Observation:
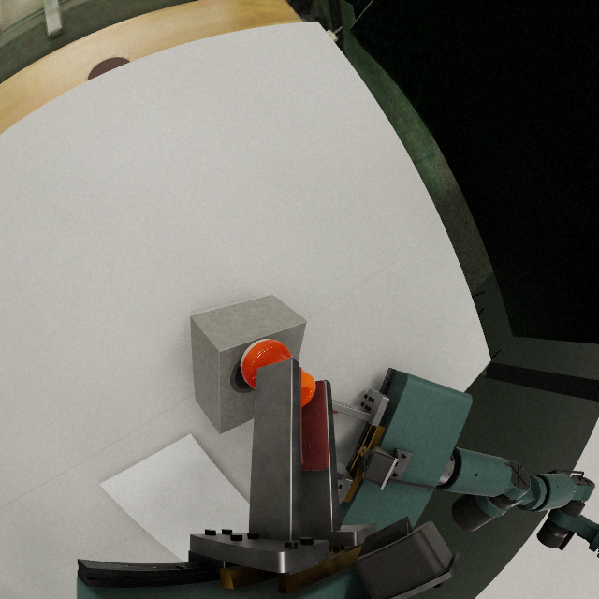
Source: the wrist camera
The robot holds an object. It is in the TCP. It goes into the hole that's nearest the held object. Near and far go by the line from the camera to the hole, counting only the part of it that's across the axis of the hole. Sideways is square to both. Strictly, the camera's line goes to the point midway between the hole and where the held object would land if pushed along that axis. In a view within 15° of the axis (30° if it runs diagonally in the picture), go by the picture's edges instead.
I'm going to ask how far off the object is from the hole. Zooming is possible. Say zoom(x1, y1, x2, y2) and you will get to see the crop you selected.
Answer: zoom(190, 290, 360, 460)
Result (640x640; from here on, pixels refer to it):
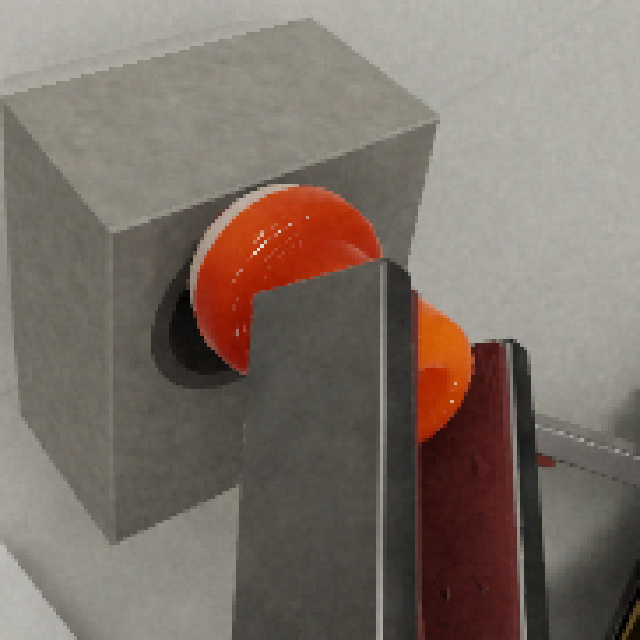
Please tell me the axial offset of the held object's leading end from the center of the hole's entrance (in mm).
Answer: 3.6 mm
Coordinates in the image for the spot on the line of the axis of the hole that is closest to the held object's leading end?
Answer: (264, 315)
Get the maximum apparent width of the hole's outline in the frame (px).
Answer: 188 px
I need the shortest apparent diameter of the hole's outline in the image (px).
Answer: 109 px
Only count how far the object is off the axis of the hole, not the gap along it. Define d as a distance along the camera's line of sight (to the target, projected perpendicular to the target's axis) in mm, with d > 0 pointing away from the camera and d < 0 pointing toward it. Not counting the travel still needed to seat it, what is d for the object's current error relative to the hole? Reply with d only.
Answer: -11.0
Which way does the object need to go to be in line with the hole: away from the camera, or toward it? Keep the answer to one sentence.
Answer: It needs to go away from the camera.
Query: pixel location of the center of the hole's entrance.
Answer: (249, 300)
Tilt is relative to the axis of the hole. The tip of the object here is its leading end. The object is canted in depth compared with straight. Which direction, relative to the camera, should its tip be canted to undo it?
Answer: Toward the camera
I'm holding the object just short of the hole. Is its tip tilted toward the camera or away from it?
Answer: Away from the camera.
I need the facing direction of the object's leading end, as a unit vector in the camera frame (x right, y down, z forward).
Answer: [-0.62, -0.31, 0.72]
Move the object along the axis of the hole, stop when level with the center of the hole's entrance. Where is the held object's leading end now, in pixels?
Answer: (243, 241)
